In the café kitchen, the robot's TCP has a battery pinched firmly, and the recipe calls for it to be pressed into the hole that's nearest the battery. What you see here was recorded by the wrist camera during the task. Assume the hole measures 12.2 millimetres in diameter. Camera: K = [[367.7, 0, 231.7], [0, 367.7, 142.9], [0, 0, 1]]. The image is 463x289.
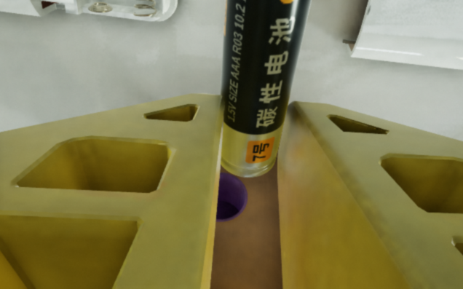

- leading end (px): (245, 160)
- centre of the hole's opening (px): (220, 196)
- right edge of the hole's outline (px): (245, 197)
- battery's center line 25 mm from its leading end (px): (263, 31)
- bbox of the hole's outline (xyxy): [195, 174, 245, 219]
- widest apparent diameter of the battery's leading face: 56 px
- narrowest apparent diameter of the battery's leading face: 42 px
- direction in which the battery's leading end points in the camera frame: [-0.07, 0.70, 0.72]
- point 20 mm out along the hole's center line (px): (221, 149)
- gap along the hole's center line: 25.8 mm
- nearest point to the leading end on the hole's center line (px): (221, 132)
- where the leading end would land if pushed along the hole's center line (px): (238, 220)
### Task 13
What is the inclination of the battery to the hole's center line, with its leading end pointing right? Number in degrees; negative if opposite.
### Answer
-1.3
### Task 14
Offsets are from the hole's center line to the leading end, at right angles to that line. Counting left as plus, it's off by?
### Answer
-4.7 mm
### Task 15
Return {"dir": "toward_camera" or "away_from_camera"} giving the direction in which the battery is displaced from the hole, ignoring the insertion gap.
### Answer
{"dir": "toward_camera"}
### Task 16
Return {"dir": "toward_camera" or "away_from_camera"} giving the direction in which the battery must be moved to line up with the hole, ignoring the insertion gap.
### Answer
{"dir": "away_from_camera"}
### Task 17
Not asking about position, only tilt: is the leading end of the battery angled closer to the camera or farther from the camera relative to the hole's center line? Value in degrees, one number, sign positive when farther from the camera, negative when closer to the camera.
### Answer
-8.9
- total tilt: 9.0°
